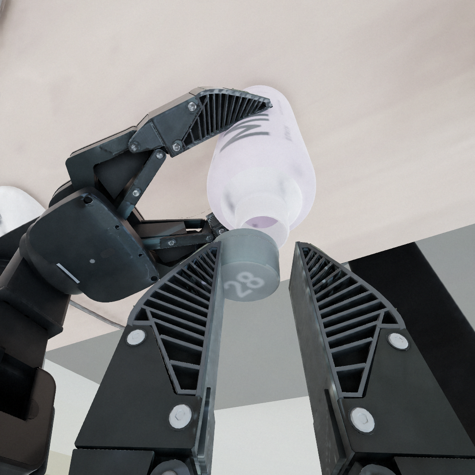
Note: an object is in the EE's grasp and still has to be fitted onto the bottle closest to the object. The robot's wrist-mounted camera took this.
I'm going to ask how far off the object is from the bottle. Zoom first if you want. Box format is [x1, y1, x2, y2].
[190, 180, 330, 320]
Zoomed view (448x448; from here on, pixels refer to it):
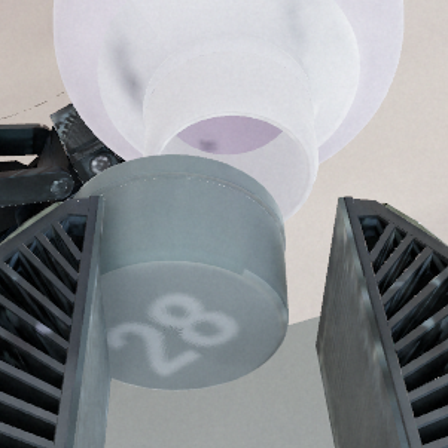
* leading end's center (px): (173, 231)
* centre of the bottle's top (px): (230, 177)
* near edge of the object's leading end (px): (171, 151)
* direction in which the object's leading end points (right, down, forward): [0.03, -0.71, 0.71]
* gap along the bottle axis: 7.6 mm
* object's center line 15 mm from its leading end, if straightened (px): (170, 312)
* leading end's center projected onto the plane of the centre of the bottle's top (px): (175, 196)
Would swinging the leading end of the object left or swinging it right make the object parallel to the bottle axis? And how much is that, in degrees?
right, 1°
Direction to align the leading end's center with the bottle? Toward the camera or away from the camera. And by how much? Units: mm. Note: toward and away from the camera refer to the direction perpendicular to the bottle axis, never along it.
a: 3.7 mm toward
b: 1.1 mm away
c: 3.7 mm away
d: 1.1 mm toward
a
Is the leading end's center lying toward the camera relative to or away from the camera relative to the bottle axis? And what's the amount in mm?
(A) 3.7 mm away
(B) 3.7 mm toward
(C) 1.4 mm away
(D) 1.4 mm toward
A
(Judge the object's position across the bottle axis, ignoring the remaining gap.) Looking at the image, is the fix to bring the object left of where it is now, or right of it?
The fix is to bring it right.
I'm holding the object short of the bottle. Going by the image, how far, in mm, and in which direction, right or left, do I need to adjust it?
8.0 mm, right
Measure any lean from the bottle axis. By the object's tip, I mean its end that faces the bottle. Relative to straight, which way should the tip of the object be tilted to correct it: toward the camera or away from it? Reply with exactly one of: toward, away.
away
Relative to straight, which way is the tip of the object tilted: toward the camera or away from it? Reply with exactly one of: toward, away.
toward
